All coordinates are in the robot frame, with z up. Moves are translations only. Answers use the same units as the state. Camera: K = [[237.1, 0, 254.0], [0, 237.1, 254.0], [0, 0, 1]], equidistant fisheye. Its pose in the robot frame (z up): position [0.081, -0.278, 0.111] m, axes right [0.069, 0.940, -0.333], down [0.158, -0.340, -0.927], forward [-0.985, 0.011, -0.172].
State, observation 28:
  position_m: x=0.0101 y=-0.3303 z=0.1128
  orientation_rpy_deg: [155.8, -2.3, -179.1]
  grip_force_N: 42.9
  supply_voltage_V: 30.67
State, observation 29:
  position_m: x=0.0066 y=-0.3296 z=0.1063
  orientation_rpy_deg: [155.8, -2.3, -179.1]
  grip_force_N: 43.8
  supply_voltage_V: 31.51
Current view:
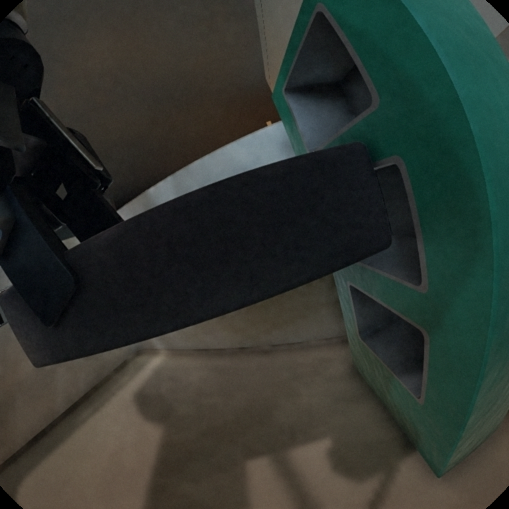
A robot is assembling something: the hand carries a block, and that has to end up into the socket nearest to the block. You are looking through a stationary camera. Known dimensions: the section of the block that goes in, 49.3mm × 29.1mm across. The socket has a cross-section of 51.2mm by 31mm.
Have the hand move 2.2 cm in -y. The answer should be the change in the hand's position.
x=0.0000 y=-0.0220 z=0.0000
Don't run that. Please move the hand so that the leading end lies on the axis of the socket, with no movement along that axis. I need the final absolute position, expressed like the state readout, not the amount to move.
x=0.0130 y=-0.3296 z=0.0967
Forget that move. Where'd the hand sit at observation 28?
x=0.0101 y=-0.3303 z=0.1128
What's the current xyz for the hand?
x=0.0066 y=-0.3296 z=0.1063
